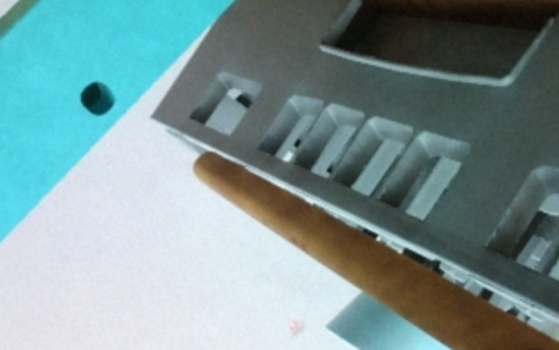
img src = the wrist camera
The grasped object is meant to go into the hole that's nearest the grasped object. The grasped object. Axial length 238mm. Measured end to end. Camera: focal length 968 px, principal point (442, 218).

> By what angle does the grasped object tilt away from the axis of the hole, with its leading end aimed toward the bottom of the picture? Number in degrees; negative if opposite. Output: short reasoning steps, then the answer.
Leading end at (208, 167)
50 mm back along its center line: (303, 225)
If it were straight, that would be at (306, 219)
The difference has a component of 5.6 px toward the bottom of the picture
At about 5.82 px/mm, that's 5.6 / 5.82 = 1.0 mm
Its rear end leans asin(1.0 / 50) = 1° that way, so its leading end points toward the top of the picture
=> -1
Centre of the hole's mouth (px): (97, 98)
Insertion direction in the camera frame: [-0.52, -0.21, 0.82]
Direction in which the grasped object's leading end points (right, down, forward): [-0.51, -0.23, 0.83]
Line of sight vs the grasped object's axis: 21 deg

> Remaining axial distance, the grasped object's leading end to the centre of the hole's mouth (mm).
Can't tell exactly when looking along the axis: probably 116 to 150 mm. A look from the side would settle it.
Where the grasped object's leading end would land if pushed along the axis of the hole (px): (80, 99)
